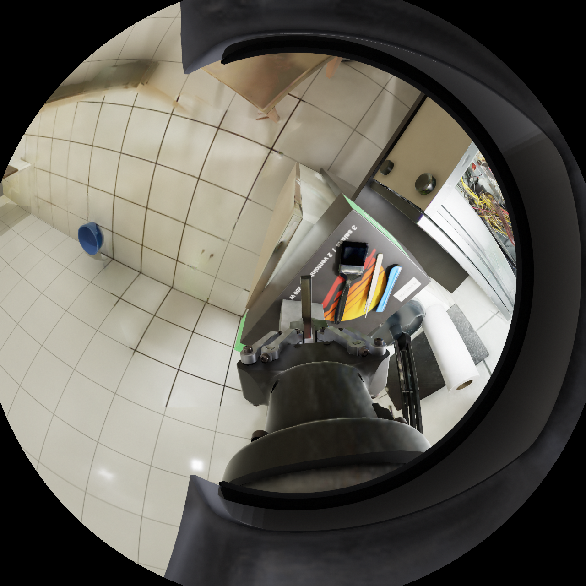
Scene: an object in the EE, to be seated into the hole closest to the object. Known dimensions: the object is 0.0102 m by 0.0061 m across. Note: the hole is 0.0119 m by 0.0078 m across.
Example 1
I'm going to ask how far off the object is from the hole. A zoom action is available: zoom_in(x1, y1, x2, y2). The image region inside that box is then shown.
zoom_in(260, 290, 360, 390)
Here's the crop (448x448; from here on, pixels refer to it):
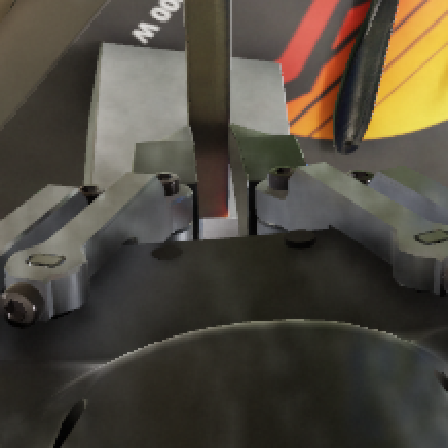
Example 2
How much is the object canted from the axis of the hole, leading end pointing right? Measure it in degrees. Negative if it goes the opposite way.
11
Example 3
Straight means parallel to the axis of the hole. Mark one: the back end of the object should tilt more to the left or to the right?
right
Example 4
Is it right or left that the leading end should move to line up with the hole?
right
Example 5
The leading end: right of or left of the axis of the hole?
left
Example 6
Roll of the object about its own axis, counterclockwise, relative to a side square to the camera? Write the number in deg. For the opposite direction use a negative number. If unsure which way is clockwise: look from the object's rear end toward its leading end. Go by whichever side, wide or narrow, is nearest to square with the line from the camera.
2
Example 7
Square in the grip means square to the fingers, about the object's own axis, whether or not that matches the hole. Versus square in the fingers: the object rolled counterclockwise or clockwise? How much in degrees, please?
1° clockwise
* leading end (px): (209, 210)
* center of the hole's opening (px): (225, 229)
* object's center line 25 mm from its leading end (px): (209, 148)
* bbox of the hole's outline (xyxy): [202, 216, 247, 242]
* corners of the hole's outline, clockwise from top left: (202, 216), (245, 219), (247, 242), (203, 238)
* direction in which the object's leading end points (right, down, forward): [0.05, 0.77, 0.64]
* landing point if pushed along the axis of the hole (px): (207, 219)
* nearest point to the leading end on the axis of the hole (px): (227, 220)
